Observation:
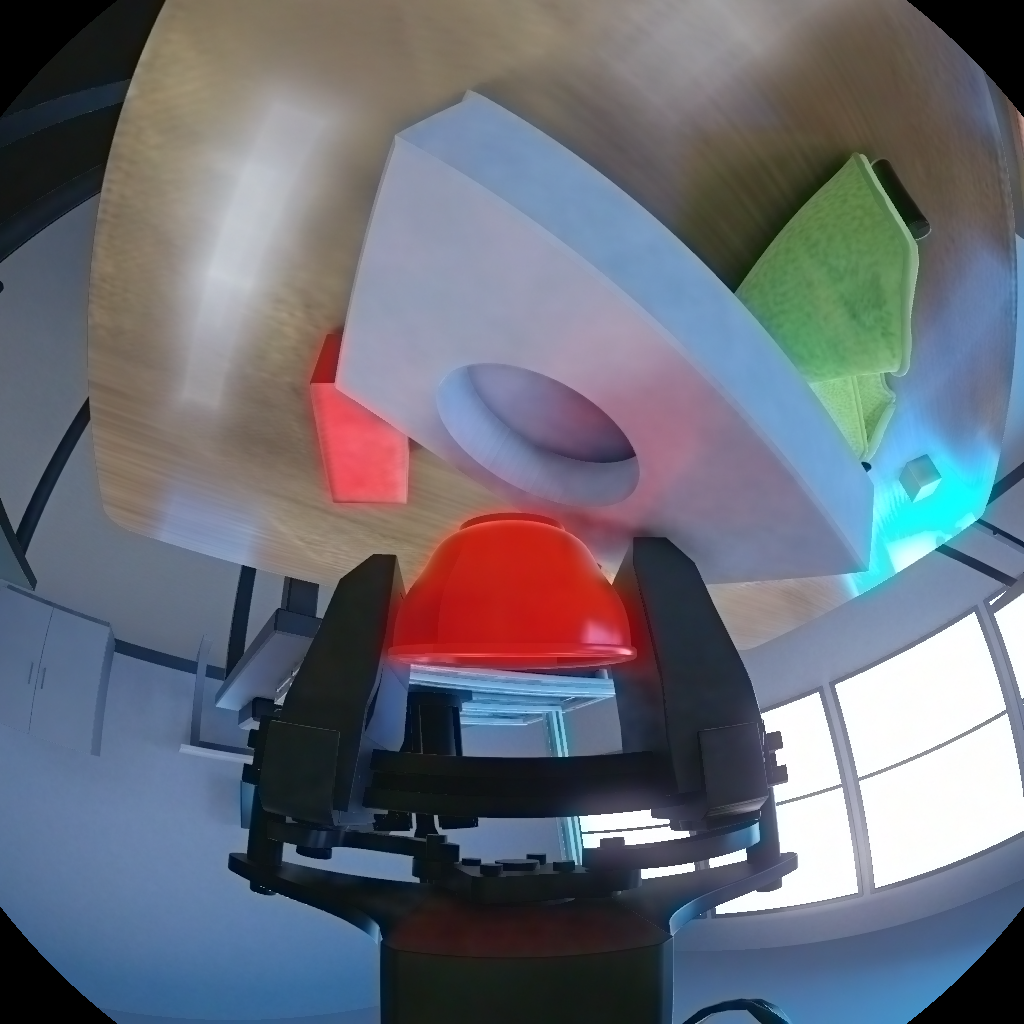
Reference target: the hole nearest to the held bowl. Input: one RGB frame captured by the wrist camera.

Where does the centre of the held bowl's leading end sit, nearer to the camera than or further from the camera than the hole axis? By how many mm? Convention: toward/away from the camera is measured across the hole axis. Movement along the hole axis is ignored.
Further, 19.2 mm
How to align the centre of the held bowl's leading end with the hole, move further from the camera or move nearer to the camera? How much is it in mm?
Nearer, 19.2 mm
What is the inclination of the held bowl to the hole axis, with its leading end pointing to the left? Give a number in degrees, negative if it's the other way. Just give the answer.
+25
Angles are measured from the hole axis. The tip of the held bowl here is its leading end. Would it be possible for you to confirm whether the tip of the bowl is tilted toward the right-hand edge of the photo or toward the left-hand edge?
It is tilted toward the left-hand edge.
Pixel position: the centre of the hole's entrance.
(532, 445)
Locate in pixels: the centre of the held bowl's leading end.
(511, 532)
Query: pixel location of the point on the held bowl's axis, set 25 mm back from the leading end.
(512, 654)
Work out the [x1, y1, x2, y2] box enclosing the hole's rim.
[436, 363, 639, 507]
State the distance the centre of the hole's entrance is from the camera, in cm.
7.8 cm
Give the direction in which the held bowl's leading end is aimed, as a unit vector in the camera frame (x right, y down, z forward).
[0.00, -0.92, 0.38]
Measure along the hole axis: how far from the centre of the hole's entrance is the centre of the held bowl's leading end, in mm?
9.7 mm
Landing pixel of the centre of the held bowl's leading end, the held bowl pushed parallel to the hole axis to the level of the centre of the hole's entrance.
(531, 494)
